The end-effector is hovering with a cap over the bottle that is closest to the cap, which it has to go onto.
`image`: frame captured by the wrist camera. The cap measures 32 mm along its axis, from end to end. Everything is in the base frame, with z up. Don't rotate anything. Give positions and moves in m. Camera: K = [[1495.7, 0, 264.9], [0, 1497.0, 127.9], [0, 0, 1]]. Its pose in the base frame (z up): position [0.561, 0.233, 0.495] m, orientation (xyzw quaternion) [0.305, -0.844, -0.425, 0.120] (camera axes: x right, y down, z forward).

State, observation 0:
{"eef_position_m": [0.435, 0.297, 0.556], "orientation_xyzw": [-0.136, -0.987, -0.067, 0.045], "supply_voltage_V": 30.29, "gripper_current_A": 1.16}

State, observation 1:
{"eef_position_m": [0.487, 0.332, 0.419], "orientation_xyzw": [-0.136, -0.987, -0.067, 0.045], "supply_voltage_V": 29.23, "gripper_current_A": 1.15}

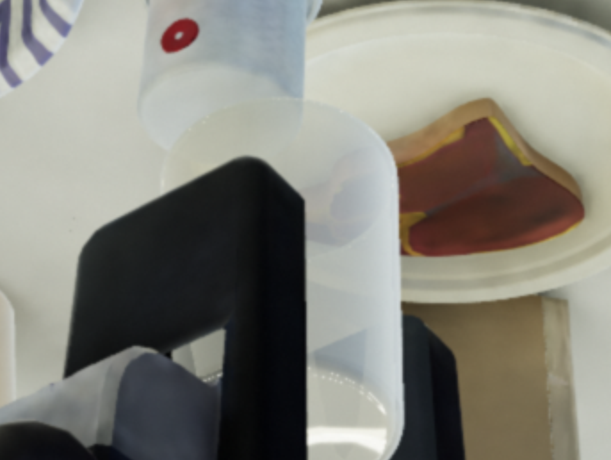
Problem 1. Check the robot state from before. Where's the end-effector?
[0.487, 0.332, 0.419]
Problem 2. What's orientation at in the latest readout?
[-0.136, -0.987, -0.067, 0.045]
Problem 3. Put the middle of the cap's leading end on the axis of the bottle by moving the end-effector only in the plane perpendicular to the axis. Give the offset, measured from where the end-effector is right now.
[0.008, 0.001, 0.000]
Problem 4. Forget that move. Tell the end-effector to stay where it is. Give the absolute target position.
[0.487, 0.332, 0.419]
